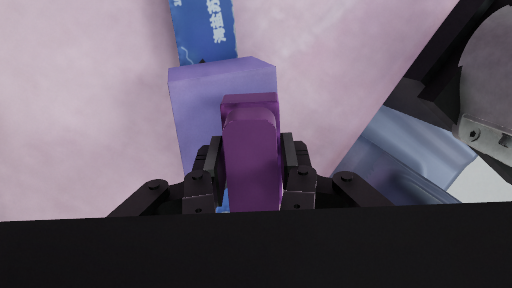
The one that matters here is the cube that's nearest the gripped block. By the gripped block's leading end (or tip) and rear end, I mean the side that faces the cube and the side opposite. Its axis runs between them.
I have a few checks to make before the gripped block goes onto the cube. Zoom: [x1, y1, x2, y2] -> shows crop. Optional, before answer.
[120, 10, 350, 240]
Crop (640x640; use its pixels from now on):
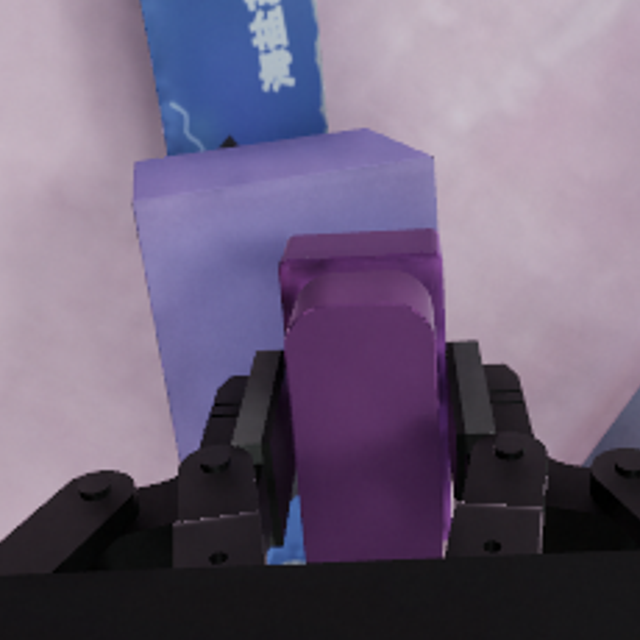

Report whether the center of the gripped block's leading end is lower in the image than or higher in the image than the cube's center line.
lower

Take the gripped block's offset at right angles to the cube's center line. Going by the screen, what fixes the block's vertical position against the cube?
Bring it higher
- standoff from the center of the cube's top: 30.2 mm

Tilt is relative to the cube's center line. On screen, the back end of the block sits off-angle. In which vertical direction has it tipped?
Down

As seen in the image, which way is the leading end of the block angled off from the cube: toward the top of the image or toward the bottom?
top
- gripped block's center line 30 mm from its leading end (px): [368, 436]
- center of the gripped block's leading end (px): [371, 373]
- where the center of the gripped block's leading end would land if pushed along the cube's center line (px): [343, 334]
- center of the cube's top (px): [305, 322]
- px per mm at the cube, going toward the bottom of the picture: 4.0
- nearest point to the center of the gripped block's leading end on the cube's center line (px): [330, 361]
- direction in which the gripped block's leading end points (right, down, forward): [0.02, -0.39, 0.92]
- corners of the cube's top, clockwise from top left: [129, 196], [434, 155], [456, 429], [182, 482]
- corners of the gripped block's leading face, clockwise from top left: [286, 235], [439, 227], [448, 498], [312, 504]

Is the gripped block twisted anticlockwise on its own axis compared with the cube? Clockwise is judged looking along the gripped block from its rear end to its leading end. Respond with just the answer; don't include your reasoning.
no

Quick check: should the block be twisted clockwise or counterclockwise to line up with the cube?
counterclockwise
